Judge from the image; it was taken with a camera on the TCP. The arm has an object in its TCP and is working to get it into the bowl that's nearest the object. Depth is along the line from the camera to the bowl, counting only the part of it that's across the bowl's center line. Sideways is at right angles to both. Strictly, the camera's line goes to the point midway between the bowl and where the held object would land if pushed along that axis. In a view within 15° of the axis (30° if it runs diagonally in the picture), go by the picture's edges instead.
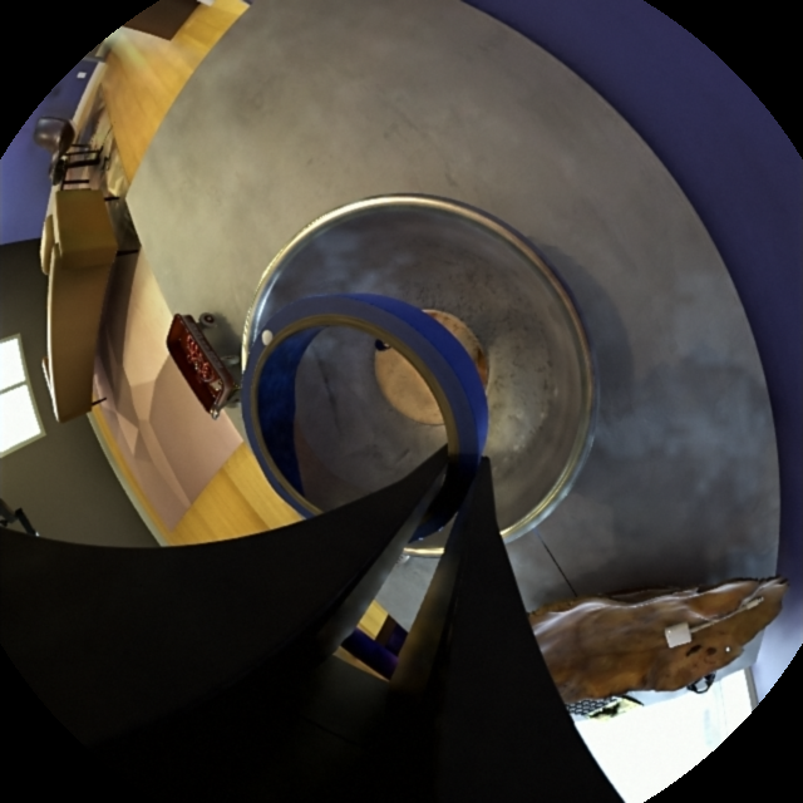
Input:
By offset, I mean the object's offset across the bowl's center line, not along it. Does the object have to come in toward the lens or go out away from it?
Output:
out
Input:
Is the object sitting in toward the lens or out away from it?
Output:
in
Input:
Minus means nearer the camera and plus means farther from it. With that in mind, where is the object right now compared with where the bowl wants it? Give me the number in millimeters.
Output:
-7.2 mm
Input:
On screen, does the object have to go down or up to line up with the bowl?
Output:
Down
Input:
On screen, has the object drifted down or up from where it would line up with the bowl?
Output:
Up
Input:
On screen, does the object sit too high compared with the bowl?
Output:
Yes
